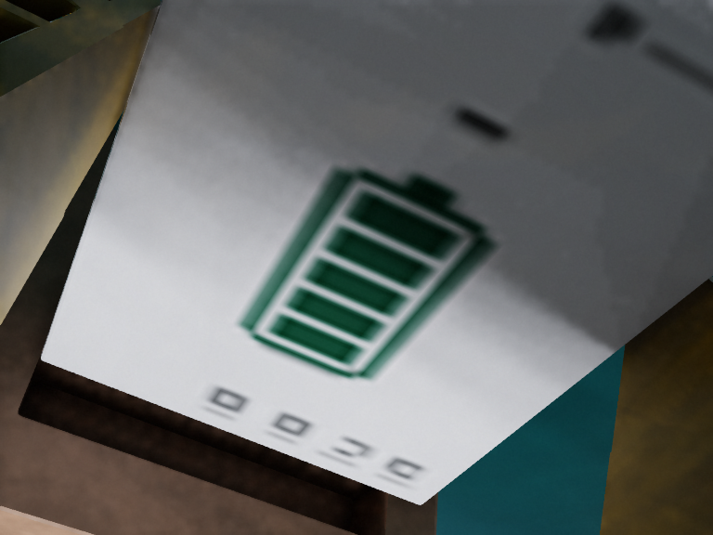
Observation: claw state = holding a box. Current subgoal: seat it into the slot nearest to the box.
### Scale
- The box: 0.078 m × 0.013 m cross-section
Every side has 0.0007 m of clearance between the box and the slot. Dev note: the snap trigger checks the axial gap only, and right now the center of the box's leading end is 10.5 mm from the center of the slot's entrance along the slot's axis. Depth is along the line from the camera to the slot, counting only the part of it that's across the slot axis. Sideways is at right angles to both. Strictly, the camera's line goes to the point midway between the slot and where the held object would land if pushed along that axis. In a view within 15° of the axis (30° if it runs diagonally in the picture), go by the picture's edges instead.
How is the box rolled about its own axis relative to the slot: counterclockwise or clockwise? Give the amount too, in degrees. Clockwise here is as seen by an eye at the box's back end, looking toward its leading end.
5° clockwise

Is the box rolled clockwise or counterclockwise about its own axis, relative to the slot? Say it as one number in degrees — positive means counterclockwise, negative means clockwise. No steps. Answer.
-5

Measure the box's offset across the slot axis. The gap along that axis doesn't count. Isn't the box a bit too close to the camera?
No

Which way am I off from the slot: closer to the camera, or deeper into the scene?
Deeper into the scene.

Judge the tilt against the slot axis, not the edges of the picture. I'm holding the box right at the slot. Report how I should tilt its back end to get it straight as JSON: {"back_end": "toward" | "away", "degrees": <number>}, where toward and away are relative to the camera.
{"back_end": "away", "degrees": 2}

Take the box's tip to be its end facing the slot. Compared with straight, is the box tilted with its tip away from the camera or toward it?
It's tilted with its tip away from the camera.

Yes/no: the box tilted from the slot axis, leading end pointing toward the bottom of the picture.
yes

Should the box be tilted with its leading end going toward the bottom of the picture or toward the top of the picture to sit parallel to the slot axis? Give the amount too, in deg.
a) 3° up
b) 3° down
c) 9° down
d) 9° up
d
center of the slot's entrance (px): [225, 451]
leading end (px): [248, 409]
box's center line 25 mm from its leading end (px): [298, 342]
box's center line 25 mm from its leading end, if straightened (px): [315, 357]
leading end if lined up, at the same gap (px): [249, 433]
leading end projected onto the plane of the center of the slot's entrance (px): [224, 428]
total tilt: 9°
